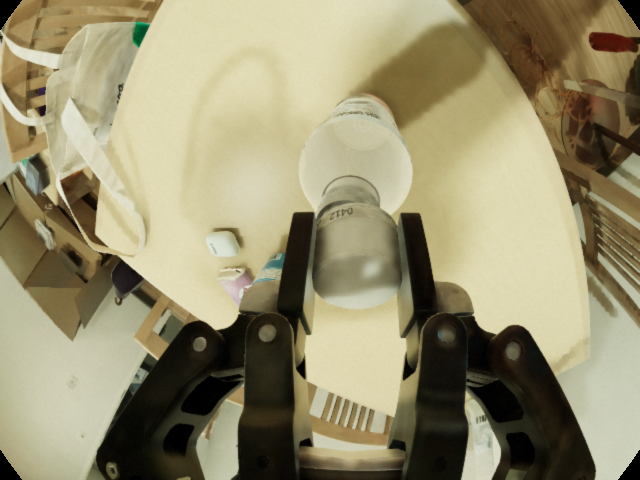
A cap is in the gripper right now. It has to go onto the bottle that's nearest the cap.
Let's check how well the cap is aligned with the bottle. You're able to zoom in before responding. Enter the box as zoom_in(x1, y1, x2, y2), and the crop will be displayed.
zoom_in(310, 160, 440, 290)
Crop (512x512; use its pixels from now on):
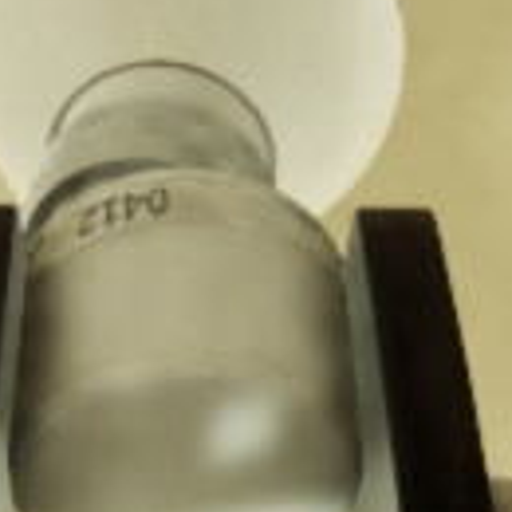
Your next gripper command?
Swing the cap's back end 5 degrees left and 5 degrees towards the camera, pivoting on its leading end. Shift the cap 4.2 mm left and 1.1 mm towards the camera. Then push it straight on.
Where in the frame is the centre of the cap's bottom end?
(182, 304)
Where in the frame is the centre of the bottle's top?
(144, 269)
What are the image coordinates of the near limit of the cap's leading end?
(204, 166)
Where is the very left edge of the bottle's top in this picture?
(19, 252)
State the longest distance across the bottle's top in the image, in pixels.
251 px
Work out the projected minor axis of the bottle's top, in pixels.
206 px
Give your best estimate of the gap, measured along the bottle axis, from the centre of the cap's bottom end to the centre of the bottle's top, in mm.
3.4 mm
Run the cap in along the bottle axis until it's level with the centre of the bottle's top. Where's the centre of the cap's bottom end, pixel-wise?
(184, 283)
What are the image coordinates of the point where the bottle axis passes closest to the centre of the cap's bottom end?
(141, 289)
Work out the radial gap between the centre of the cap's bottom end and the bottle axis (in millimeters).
4.3 mm
